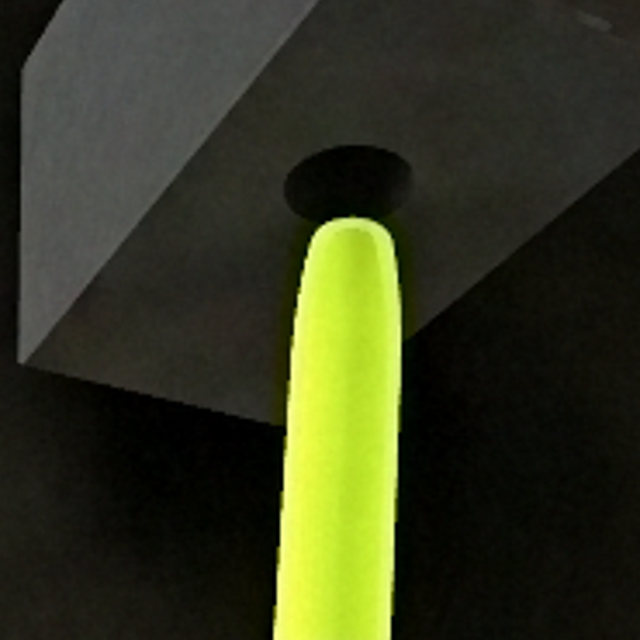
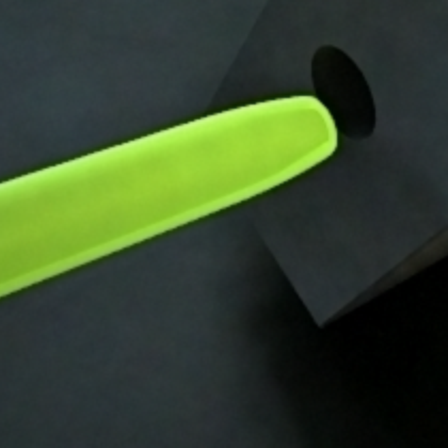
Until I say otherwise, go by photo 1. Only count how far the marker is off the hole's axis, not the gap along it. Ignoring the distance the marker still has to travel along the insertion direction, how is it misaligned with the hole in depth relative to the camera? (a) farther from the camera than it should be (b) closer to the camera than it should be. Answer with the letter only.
a
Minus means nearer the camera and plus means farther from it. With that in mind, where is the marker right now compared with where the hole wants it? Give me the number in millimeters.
+3.7 mm
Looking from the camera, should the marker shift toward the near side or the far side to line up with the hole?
Near side
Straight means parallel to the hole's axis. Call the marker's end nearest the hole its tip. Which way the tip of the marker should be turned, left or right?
It should be turned to the left.
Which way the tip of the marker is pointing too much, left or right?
It points too much to the right.
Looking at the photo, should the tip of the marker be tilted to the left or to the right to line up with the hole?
To the left.
